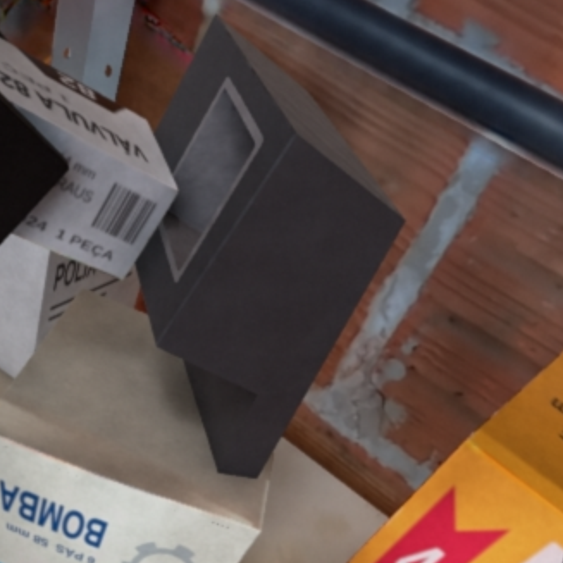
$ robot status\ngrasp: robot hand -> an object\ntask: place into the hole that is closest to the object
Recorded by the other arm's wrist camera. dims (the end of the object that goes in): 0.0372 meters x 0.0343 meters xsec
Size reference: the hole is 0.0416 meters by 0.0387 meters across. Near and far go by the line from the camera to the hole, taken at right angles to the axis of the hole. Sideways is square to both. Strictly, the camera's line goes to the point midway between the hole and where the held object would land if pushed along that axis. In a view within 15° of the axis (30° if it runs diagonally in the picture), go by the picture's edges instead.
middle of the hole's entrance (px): (201, 180)
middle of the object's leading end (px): (135, 202)
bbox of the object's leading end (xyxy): [95, 119, 182, 281]
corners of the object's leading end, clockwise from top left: (147, 119), (182, 193), (123, 281), (95, 210)
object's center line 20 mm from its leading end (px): (85, 177)
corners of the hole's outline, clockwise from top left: (224, 87), (258, 145), (178, 272), (157, 207)
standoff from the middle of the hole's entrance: 8 mm
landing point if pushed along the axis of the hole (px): (154, 214)
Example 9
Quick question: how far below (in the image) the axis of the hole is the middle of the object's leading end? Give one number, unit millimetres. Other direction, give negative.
15
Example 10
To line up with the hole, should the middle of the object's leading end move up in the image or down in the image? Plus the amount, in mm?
up, 15 mm
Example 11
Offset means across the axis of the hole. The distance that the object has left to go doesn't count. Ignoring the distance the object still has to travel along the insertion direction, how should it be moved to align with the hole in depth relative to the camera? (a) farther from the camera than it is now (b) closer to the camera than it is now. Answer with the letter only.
b
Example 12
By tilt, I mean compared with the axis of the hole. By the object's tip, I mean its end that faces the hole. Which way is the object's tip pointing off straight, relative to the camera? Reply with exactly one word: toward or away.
away
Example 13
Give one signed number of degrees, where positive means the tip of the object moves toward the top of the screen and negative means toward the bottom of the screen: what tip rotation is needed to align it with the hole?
-3
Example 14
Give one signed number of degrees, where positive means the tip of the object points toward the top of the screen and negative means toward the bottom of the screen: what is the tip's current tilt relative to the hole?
3
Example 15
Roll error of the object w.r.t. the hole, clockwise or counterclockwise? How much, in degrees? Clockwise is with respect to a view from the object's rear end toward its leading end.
clockwise, 5°
